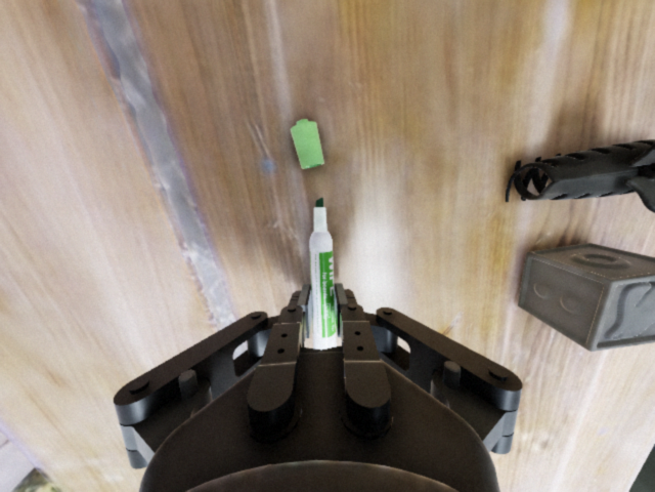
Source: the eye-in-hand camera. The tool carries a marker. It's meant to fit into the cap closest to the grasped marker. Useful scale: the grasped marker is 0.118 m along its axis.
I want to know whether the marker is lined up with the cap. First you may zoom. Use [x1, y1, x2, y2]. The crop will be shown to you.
[270, 140, 380, 250]
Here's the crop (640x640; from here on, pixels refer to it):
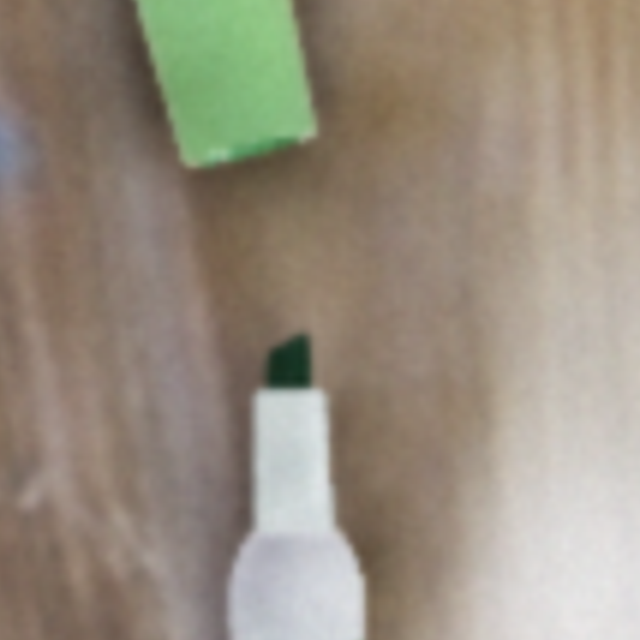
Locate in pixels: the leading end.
[294, 331]
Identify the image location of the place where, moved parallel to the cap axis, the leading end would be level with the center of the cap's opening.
[248, 145]
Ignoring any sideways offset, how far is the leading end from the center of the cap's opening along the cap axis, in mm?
20.6 mm
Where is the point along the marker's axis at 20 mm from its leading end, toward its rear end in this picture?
[300, 505]
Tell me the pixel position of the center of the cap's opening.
[250, 149]
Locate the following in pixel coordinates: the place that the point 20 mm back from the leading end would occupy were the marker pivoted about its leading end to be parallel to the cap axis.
[335, 497]
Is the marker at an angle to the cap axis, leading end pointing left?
no
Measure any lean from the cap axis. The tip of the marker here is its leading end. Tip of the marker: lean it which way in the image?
Left
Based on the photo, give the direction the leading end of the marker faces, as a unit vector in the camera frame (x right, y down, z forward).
[-0.03, -0.98, -0.20]
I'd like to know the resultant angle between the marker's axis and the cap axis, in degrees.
14
